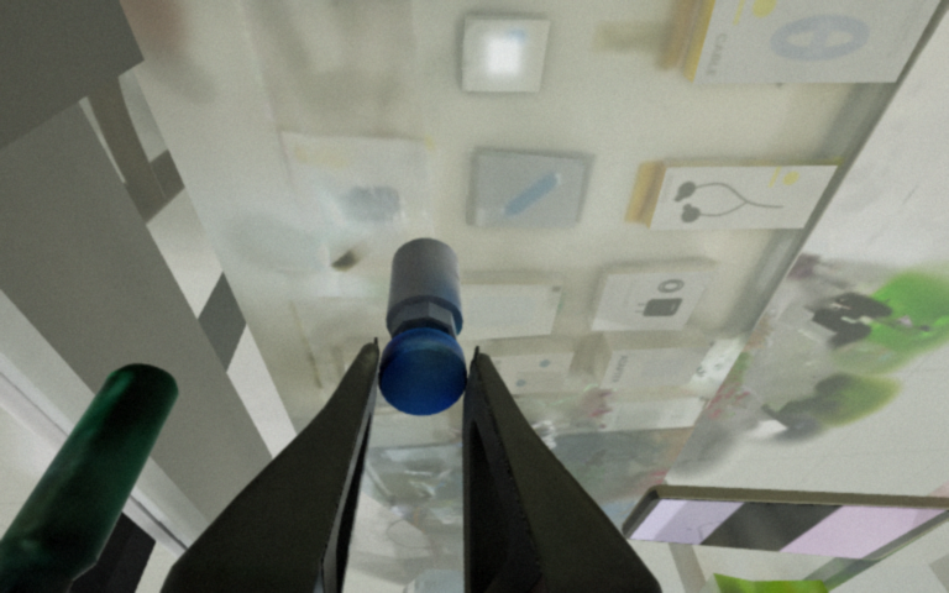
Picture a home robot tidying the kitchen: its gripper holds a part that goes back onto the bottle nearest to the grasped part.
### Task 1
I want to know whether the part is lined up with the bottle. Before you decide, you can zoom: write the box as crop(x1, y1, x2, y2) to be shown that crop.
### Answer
crop(360, 310, 510, 460)
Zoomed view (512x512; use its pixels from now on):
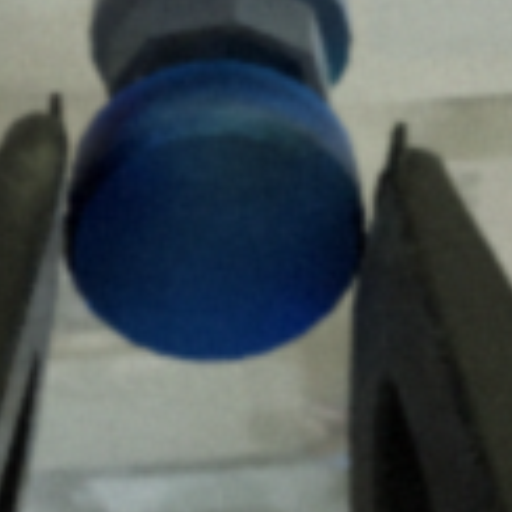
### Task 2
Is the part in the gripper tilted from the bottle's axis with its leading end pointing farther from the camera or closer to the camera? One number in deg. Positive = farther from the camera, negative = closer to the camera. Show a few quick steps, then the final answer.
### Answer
If it were straight, the part would be seen about 50° from end-on
It's seen about 35° from end-on
Its back end leans 50 - 35 = 15° closer to the camera, so its leading end points farther from the camera
Answer: 15
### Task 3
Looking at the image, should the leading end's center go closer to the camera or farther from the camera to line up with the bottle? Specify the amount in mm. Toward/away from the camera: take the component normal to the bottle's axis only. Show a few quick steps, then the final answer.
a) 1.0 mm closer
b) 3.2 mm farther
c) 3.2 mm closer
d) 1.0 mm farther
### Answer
Leading end at [215, 184], bottle at [220, 102]
Gap along the axis ≈ 7.0 mm
Pushed straight on, it lands at [216, 126]
Its miss has a component of 23.5 px farther from the camera
Scale that way ≈ 7.3 px/mm
Offset = 23.5 / 7.3 = 3.2 mm
Answer: c
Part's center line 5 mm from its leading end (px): [216, 218]
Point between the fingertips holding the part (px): [219, 178]
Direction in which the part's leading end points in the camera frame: [-0.11, -0.45, 0.88]
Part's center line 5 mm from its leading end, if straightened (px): [214, 228]
